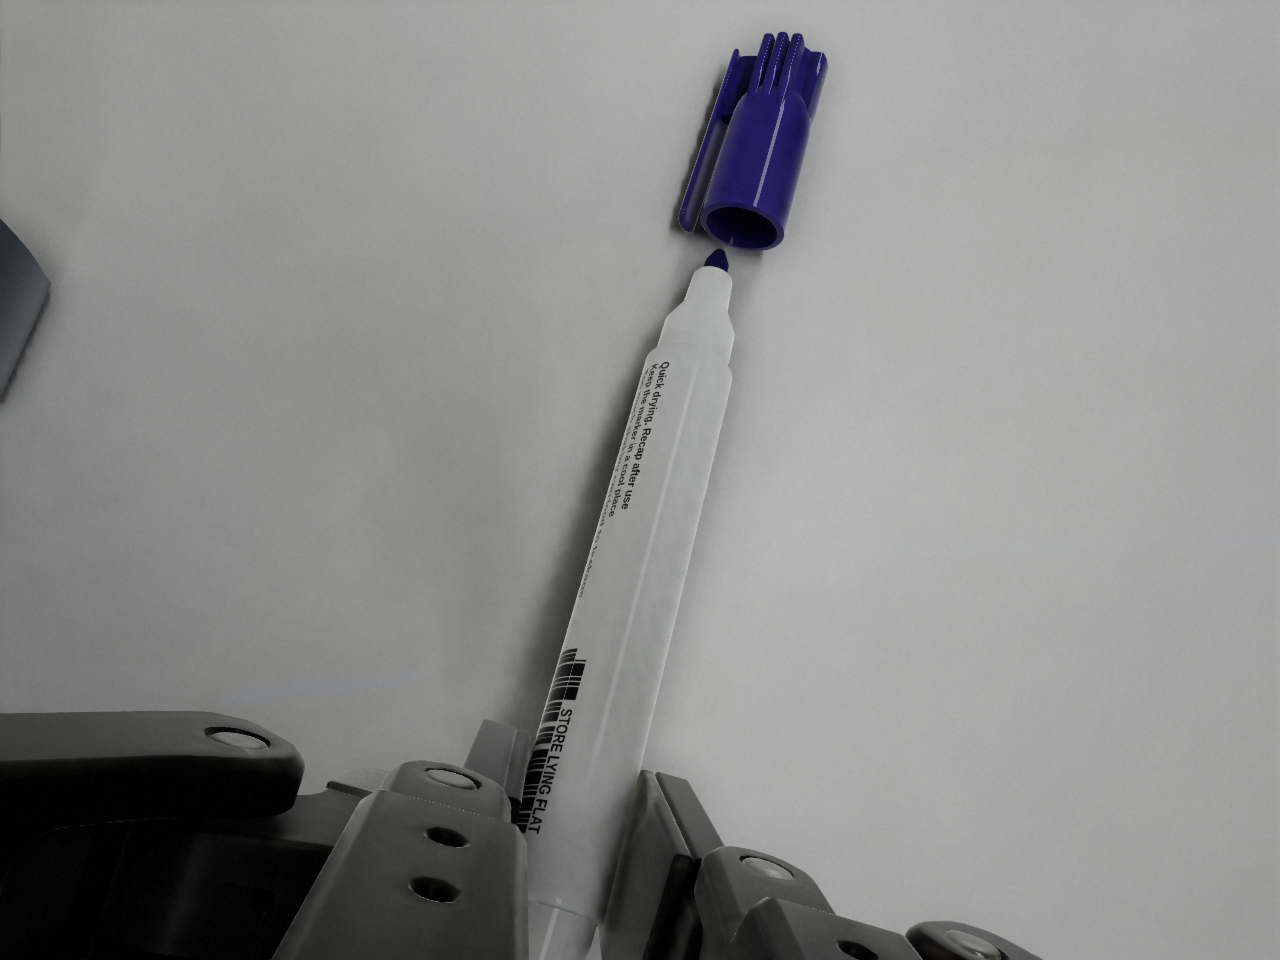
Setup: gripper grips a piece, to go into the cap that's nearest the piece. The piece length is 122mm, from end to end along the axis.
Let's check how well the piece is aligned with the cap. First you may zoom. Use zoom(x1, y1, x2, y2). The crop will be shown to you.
zoom(630, 130, 900, 400)
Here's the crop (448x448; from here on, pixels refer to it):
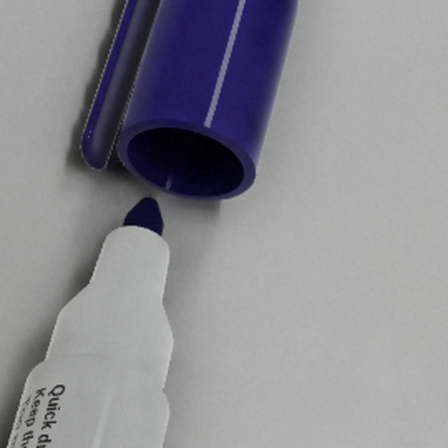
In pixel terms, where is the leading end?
[150, 200]
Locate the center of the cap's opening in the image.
[185, 163]
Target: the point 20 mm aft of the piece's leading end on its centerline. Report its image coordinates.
[113, 337]
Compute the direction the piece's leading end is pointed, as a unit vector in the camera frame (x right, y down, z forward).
[0.23, -0.83, 0.50]
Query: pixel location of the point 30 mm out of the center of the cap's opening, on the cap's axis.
[114, 409]
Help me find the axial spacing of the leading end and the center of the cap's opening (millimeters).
4
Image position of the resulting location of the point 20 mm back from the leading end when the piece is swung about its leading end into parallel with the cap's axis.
[103, 361]
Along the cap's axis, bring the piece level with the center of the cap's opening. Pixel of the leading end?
[159, 168]
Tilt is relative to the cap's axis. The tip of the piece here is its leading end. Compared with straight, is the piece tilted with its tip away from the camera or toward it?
It's tilted with its tip away from the camera.
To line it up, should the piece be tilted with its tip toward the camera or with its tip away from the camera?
Tilt it 14.9° with its tip toward the camera.
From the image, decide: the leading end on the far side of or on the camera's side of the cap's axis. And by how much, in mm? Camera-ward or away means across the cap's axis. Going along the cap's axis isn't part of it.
3 mm to the far side
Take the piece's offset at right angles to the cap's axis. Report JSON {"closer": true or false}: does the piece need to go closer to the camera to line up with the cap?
{"closer": true}
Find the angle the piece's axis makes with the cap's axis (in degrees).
14.9
